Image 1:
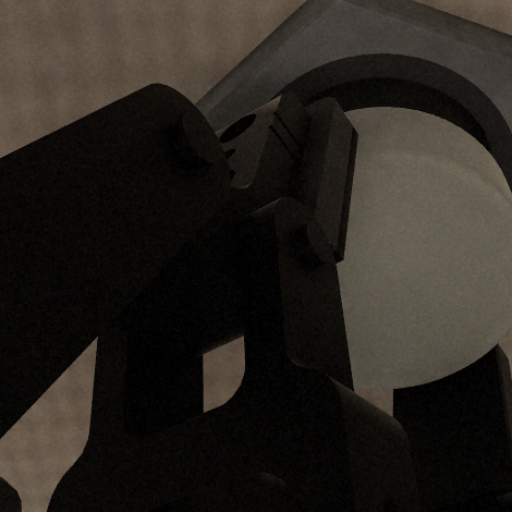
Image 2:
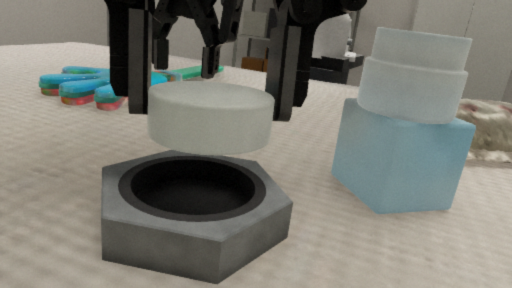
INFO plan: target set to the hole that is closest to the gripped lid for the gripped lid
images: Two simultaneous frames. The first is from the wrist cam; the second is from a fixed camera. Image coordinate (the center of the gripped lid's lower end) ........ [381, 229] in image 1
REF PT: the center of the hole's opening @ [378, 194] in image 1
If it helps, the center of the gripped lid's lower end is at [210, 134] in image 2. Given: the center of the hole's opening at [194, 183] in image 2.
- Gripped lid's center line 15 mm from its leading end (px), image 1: [386, 274]
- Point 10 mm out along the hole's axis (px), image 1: [382, 217]
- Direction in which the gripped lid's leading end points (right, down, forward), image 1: [-0.05, -0.57, 0.82]
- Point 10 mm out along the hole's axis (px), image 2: [196, 162]
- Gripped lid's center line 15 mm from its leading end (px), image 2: [212, 99]
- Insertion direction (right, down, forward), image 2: [-0.12, 0.94, 0.33]
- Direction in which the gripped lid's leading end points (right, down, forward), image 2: [-0.09, 0.95, 0.31]
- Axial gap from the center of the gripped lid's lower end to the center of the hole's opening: 23.2 mm
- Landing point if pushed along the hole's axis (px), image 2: [206, 184]
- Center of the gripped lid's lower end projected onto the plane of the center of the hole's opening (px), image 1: [373, 174]
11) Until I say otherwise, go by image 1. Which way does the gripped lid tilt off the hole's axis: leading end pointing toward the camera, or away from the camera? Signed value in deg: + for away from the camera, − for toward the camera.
-1
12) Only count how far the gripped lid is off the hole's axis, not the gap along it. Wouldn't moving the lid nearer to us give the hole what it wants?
No
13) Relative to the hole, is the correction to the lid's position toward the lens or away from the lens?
Away from the lens
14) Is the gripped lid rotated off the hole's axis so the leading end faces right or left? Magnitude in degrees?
Right, 1°
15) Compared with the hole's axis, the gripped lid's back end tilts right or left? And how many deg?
Left, 1°
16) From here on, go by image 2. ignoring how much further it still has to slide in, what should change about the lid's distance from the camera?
make it farther
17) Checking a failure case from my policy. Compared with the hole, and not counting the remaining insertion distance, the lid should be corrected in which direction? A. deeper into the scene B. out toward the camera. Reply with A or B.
A
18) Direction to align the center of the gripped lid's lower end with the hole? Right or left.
Left
